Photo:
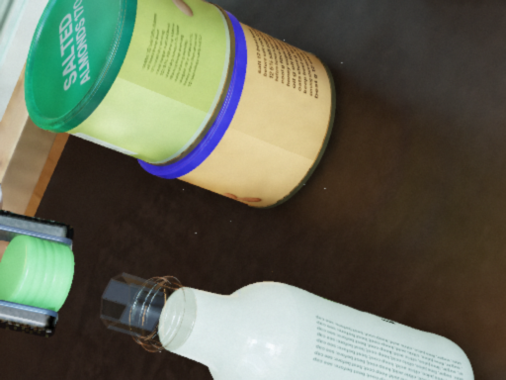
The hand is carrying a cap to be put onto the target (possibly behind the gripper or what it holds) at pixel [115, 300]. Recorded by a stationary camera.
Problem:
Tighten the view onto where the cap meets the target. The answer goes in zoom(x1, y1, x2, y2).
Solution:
zoom(0, 150, 230, 380)
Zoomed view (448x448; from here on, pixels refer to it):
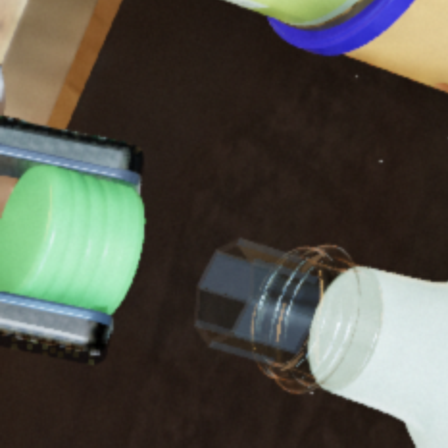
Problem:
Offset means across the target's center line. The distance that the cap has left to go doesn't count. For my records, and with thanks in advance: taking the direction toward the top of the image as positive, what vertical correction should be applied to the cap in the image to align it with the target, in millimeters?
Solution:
-0.7 mm
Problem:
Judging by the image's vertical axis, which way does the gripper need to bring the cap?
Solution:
Down
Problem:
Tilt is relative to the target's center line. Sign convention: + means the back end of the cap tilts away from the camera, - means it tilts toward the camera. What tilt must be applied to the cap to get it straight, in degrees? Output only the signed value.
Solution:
-6
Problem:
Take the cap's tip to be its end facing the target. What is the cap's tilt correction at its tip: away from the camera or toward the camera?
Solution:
The tip needs 6° away from the camera.
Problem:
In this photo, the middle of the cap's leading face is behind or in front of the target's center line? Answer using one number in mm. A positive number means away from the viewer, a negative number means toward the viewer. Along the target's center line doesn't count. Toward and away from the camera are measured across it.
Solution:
-3.3
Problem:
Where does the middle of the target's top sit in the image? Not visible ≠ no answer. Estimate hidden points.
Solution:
(224,292)
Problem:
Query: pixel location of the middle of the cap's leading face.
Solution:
(112,254)
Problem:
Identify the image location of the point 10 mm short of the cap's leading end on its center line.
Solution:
(61,240)
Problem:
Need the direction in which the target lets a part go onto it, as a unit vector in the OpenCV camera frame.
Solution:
[0.78, 0.29, 0.56]
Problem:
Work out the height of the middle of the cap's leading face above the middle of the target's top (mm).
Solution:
26.0
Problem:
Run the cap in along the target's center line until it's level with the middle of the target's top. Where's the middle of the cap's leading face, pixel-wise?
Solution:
(234,291)
